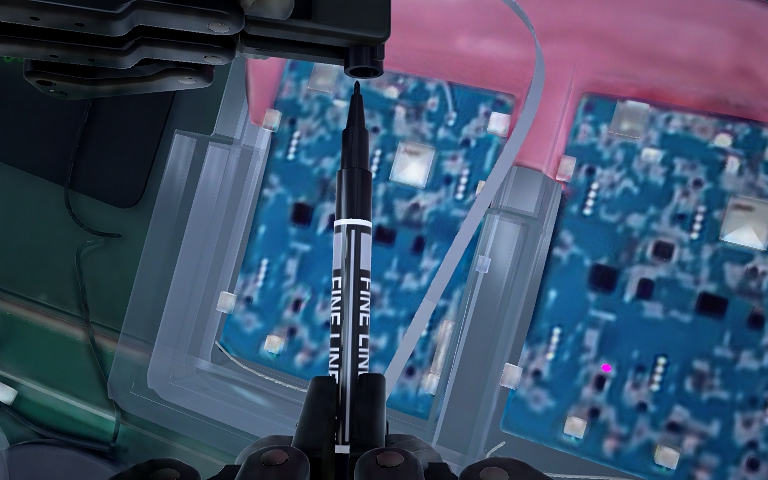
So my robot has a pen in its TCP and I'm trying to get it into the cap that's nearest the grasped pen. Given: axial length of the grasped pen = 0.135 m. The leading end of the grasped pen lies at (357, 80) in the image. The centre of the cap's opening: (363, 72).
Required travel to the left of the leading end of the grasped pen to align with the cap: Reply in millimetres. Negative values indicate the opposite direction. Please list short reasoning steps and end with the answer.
Leading end at (357, 80), cap at (363, 72)
Gap along the axis ≈ 2.6 mm
Pushed straight in, it lands at (357, 71)
Its miss has a component of 6.3 px to the left
Scale that way ≈ 3.64 px/mm
Offset = 6.3 / 3.64 = 1.7 mm
So: -1.7
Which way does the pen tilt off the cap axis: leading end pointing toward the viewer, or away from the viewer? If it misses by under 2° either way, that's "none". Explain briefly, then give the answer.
If it were straight, the pen would be seen about 71° from end-on
It's seen about 65° from end-on
Its rear end leans 71 - 65 = 6° toward the viewer, so its leading end points away from the viewer
So: Away
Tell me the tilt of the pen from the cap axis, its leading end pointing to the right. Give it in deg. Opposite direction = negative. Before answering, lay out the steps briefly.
Leading end at (357, 80)
50 mm back along its center line: (351, 260)
If it were straight, that would be at (353, 263)
The difference has a component of 1.5 px to the left
At about 3.8 px/mm, that's 1.5 / 3.8 = 0.4 mm
Its rear end leans asin(0.4 / 50) = 0° that way
So: 0
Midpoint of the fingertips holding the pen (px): (348, 412)
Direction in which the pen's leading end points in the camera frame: [0.02, -0.98, 0.19]
